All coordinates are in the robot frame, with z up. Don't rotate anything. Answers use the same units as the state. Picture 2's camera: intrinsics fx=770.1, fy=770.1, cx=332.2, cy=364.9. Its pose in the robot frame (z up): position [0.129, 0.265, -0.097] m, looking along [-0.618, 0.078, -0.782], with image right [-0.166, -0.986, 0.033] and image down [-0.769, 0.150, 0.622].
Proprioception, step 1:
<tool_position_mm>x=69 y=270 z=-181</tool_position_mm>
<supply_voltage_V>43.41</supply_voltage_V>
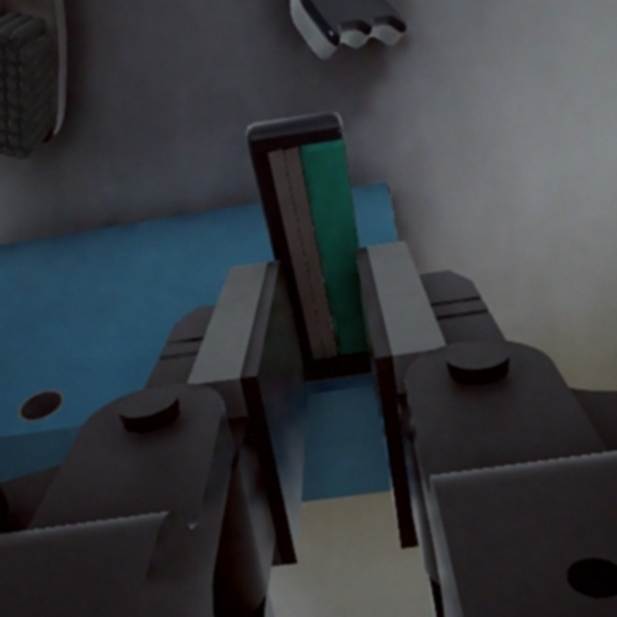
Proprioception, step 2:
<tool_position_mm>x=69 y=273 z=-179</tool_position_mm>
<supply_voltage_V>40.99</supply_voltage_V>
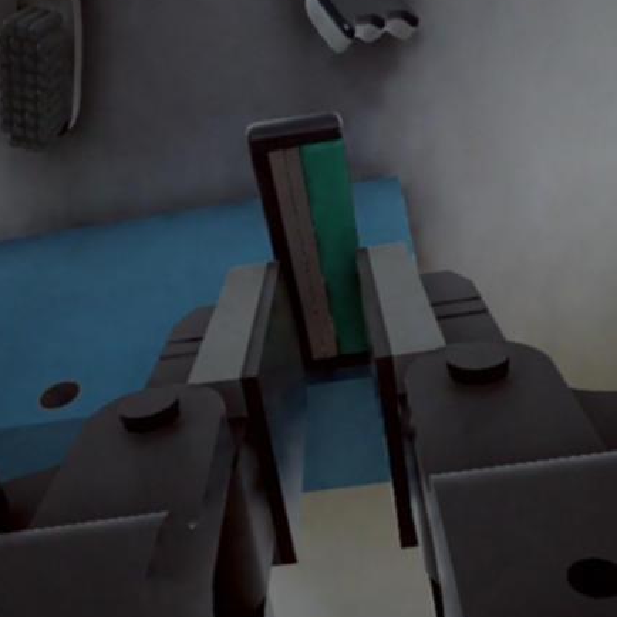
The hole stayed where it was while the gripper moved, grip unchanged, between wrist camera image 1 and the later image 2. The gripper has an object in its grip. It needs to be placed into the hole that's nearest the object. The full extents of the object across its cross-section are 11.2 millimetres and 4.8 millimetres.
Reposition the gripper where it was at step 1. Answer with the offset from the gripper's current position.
x=0 y=-3 z=-2

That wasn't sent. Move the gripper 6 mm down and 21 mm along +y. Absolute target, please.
x=69 y=294 z=-185
